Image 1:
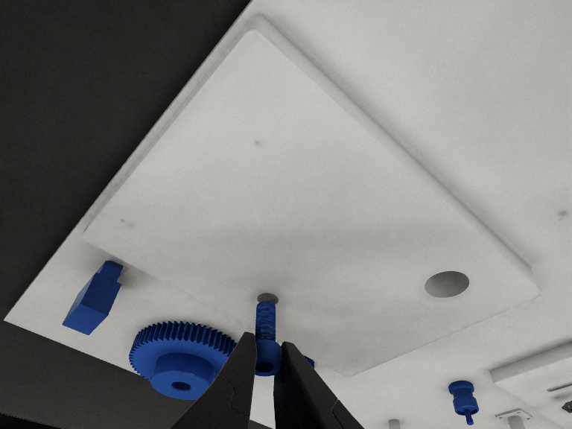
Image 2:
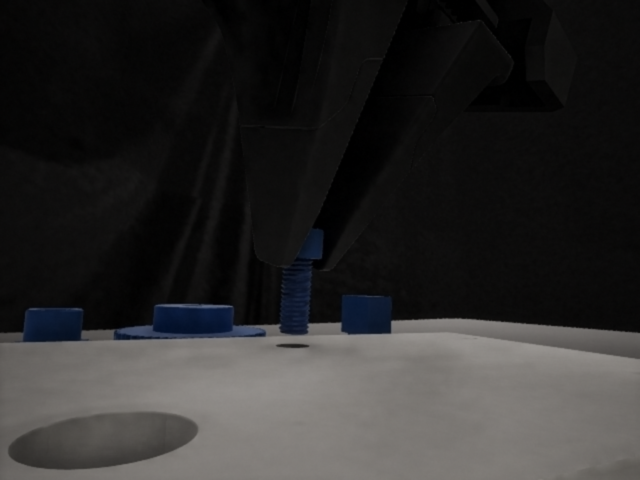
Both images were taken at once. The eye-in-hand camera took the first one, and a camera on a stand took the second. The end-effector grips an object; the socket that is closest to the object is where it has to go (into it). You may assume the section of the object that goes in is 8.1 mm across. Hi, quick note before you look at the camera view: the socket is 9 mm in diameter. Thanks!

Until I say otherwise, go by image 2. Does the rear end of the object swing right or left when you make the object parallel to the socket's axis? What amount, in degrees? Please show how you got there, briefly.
Leading end at x=293, y=331
20 mm back along its center line: x=298, y=258
If it were straight, that would be at x=295, y=258
The difference has a component of 2.9 px right
At about 3.64 px/mm, that's 2.9 / 3.64 = 0.8 mm
Its rear end leans asin(0.8 / 20) = 2° that way, so its leading end points left
Answer: Left, 2°
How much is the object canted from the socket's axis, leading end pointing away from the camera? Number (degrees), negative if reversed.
6
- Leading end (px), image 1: x=266, y=306
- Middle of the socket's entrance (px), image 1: x=267, y=299
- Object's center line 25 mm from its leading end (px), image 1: x=264, y=359
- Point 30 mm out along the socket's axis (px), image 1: x=260, y=365
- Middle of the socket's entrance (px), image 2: x=292, y=345
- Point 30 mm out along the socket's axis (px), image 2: x=296, y=235
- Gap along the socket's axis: 3.6 mm
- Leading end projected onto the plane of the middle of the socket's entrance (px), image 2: x=293, y=345
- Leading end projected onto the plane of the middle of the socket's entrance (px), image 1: x=266, y=299
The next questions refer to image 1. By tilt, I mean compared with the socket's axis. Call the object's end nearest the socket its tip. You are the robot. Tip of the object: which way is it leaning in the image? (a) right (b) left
b
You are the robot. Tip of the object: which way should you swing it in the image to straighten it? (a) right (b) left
a
